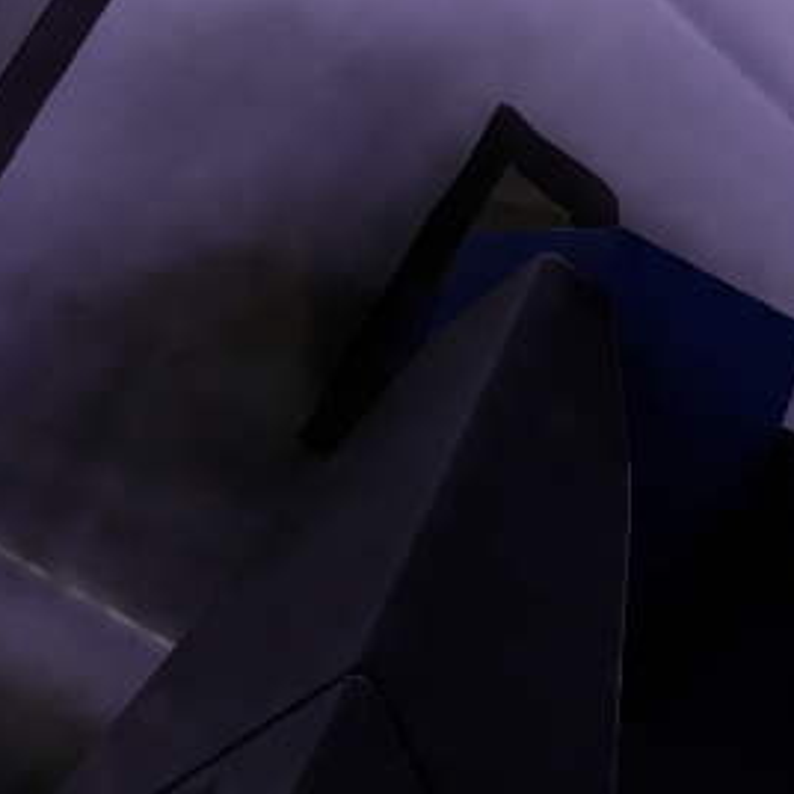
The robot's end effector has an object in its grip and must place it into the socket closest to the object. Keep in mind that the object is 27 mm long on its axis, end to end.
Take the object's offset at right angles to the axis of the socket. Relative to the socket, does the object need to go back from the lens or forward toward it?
Back from the lens, 4.4 mm.
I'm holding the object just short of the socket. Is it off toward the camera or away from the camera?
It's off toward the camera.
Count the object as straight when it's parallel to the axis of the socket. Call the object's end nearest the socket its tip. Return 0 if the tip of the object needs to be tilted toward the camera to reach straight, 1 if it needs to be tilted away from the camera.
0
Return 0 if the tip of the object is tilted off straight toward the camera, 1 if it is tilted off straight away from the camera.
1
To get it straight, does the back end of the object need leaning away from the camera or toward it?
Away from the camera
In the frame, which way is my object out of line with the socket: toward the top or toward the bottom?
bottom
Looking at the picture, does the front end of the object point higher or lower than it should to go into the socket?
lower
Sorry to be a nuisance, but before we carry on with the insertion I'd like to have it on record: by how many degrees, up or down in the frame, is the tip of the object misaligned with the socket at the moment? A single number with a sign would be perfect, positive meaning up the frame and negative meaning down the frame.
-5.6°
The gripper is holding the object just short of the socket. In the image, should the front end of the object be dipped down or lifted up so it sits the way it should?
up
